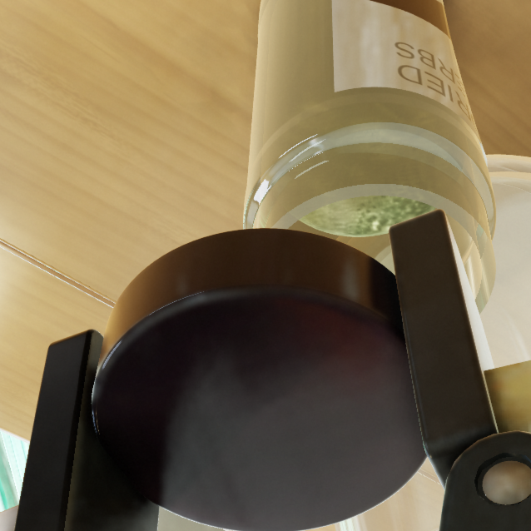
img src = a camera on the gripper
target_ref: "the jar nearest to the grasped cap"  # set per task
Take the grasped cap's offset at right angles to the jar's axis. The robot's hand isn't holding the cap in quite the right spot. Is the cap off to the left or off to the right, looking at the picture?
It's off to the left.

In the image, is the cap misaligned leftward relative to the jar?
Yes

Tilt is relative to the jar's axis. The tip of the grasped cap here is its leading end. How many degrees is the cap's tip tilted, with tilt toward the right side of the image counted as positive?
-2°

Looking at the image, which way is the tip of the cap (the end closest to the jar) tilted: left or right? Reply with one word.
left

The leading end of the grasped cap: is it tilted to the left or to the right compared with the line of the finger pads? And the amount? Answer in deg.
Right, 1°

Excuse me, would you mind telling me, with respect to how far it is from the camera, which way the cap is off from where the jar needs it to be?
Too near the camera

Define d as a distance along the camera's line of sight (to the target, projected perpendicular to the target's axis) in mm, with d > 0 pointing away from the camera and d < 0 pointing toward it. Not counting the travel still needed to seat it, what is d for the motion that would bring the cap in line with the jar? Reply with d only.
7.4

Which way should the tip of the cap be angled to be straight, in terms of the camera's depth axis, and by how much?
Toward the camera, 6°

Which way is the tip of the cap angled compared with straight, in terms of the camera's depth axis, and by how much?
Away from the camera, 6°

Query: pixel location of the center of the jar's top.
(370, 284)

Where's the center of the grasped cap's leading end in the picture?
(266, 364)

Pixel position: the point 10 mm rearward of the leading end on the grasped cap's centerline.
(265, 417)

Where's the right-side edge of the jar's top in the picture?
(495, 281)

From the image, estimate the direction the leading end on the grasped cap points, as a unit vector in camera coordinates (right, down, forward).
[0.02, -0.69, 0.73]

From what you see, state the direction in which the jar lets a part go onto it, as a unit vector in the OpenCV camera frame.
[0.04, -0.76, 0.64]

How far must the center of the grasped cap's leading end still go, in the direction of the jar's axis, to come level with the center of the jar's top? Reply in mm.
23.5 mm

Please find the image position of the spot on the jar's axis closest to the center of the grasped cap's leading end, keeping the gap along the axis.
(377, 398)

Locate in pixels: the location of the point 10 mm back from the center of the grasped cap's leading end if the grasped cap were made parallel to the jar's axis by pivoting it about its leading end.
(263, 422)

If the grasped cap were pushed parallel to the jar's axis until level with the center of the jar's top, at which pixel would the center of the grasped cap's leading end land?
(271, 250)
